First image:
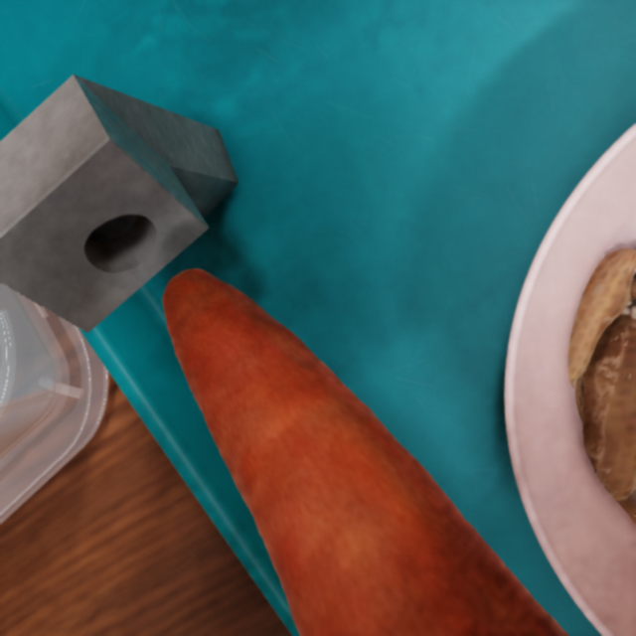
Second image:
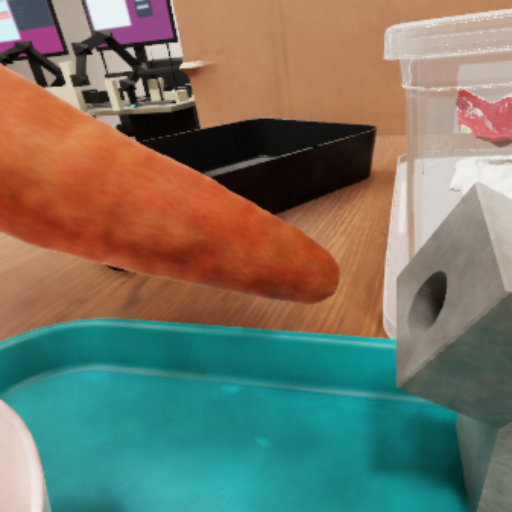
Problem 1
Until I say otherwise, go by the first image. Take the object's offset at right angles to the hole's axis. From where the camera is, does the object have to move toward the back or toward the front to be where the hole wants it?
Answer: back
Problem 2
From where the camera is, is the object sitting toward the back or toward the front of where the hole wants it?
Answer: front
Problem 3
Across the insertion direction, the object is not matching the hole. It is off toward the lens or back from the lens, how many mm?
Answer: Toward the lens, 2.8 mm.
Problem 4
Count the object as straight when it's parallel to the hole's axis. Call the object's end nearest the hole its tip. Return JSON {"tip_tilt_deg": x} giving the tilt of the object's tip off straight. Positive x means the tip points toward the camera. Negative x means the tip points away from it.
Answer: {"tip_tilt_deg": -4}
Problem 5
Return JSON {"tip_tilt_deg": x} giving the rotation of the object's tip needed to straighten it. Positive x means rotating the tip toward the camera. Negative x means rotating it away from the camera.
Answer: {"tip_tilt_deg": 4}
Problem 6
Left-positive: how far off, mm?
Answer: -6.3 mm
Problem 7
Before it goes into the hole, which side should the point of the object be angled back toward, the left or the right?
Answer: It should be angled back toward the right.
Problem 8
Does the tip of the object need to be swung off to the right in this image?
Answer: Yes.
